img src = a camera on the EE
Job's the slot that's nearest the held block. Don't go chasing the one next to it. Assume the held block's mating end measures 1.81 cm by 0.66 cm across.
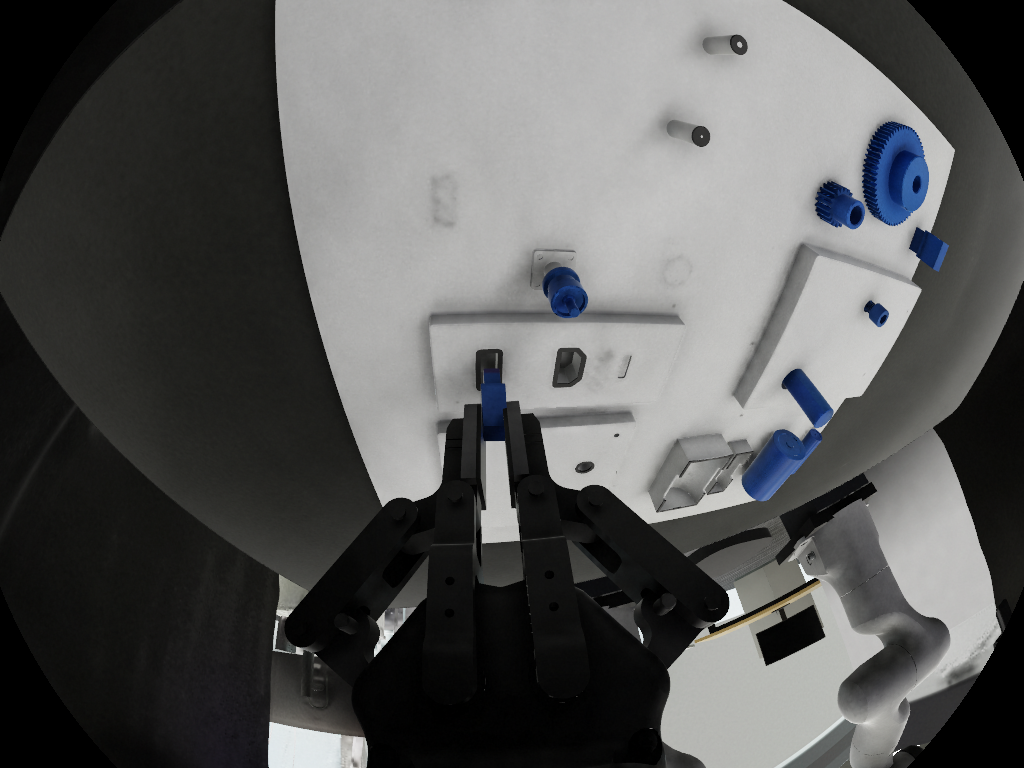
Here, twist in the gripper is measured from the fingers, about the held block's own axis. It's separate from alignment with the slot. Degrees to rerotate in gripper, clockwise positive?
-5.7°
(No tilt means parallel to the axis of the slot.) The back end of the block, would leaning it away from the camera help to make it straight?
No
